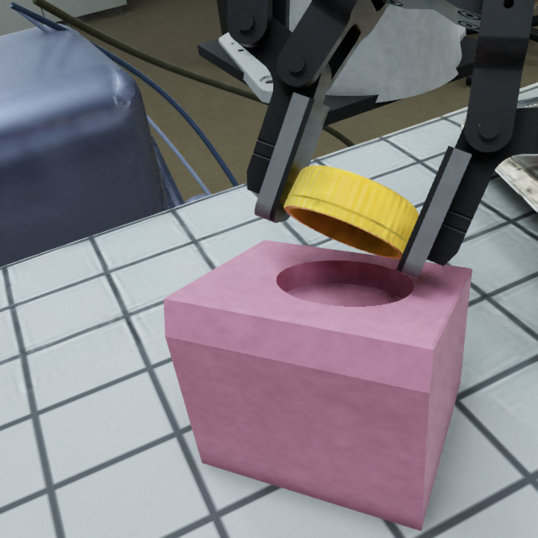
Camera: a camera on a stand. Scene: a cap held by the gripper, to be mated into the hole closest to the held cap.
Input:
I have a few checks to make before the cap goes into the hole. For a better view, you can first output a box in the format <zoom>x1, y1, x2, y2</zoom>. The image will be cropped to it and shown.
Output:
<zoom>230, 120, 460, 350</zoom>
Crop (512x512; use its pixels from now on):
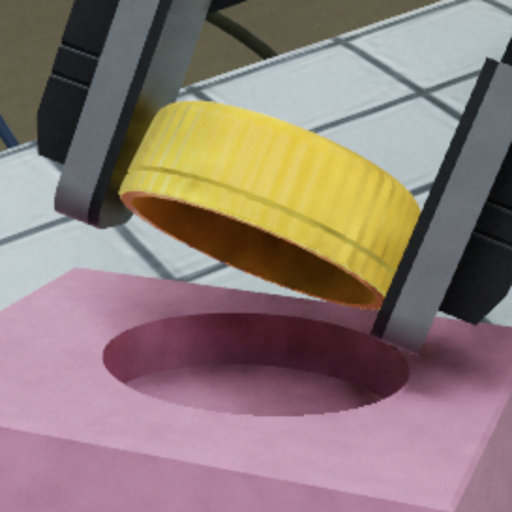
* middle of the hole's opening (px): [254, 359]
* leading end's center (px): [251, 252]
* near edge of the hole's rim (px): [251, 415]
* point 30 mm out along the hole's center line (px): [265, 145]
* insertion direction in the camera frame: [-0.01, 0.95, 0.32]
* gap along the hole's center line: 1.55 cm
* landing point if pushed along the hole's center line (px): [246, 359]
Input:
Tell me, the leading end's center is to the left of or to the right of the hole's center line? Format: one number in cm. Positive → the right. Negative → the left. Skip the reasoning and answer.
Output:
-0.11
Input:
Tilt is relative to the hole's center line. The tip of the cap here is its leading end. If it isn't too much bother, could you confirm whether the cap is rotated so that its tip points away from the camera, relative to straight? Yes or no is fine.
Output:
No
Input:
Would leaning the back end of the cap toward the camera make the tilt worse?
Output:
No
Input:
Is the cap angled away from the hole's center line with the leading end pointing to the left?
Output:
yes
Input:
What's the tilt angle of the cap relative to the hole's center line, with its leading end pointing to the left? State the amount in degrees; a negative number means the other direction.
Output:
20
